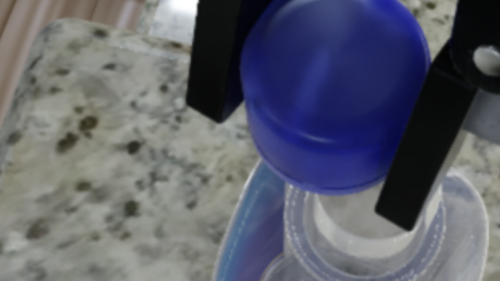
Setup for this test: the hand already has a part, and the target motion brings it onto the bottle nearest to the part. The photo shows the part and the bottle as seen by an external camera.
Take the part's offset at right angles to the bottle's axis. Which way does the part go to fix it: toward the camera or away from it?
Toward the camera, 7.6 mm.

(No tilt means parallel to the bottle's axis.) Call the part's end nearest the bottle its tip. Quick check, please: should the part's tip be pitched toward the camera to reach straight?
Yes

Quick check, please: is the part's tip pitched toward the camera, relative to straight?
No

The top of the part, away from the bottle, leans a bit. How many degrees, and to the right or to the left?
1.5° to the left

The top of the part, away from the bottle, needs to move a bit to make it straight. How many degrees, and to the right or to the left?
1.5° to the right

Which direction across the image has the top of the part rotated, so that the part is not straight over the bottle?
Left

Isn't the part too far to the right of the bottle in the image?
No
